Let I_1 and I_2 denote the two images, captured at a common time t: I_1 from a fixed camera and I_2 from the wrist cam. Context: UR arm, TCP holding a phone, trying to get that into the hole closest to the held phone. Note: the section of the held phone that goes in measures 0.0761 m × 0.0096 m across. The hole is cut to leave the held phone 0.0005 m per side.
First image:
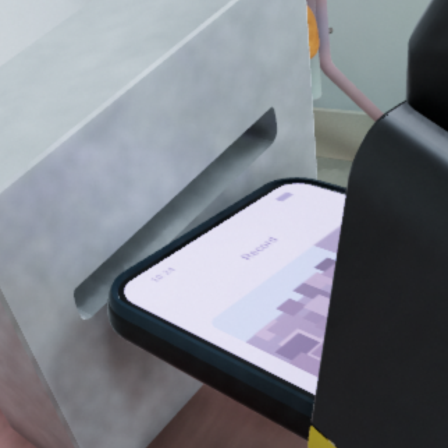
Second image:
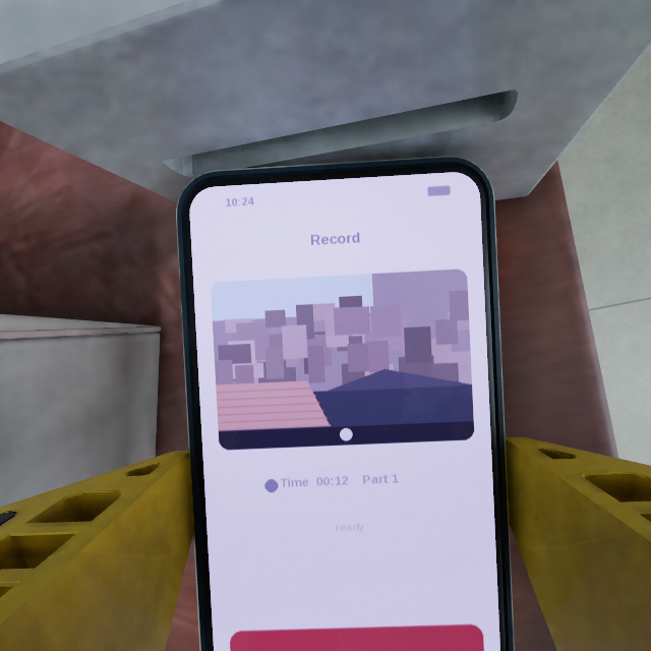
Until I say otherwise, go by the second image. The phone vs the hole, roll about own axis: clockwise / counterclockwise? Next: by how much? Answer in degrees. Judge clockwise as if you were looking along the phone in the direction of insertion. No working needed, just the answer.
14 degrees clockwise
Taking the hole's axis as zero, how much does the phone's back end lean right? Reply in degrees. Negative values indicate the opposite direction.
0
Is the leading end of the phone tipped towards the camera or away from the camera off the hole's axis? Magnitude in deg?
0 degrees
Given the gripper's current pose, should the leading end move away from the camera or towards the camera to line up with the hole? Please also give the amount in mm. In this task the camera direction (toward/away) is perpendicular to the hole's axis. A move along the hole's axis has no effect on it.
9.0 mm towards
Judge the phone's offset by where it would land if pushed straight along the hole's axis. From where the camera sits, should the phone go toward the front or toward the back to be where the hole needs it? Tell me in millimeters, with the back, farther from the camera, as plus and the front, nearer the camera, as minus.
-9.0 mm
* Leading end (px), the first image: [196, 238]
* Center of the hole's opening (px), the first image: [184, 207]
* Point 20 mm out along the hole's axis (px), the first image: [254, 232]
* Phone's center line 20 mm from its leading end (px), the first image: [264, 265]
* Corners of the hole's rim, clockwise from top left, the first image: [70, 292], [274, 104], [278, 138], [83, 324]
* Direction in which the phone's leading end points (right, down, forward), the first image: [-0.66, -0.36, 0.67]
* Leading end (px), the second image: [332, 167]
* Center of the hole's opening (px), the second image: [322, 141]
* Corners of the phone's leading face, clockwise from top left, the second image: [194, 167], [472, 150], [458, 167], [207, 181]
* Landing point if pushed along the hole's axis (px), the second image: [331, 159]
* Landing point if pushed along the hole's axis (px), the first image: [190, 236]
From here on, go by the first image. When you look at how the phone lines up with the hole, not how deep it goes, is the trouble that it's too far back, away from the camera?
Yes
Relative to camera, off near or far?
Far
